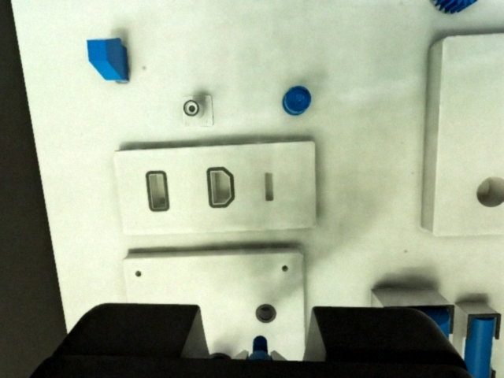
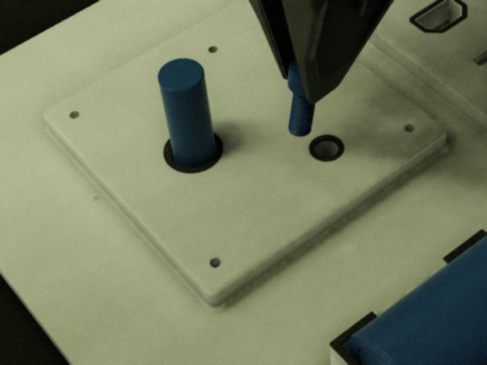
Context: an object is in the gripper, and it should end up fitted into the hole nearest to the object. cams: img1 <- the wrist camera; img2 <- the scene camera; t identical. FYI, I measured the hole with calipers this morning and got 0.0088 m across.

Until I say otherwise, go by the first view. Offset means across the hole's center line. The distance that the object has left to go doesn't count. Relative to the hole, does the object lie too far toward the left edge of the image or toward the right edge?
It lies too far toward the left edge.

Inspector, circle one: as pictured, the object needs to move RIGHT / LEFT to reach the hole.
Right

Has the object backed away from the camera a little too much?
Yes

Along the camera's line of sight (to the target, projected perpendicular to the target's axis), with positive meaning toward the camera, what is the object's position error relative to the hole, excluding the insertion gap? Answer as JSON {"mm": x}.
{"mm": -9.1}

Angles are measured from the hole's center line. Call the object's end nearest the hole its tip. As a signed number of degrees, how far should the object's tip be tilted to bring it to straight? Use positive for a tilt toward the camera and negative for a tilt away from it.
+10°
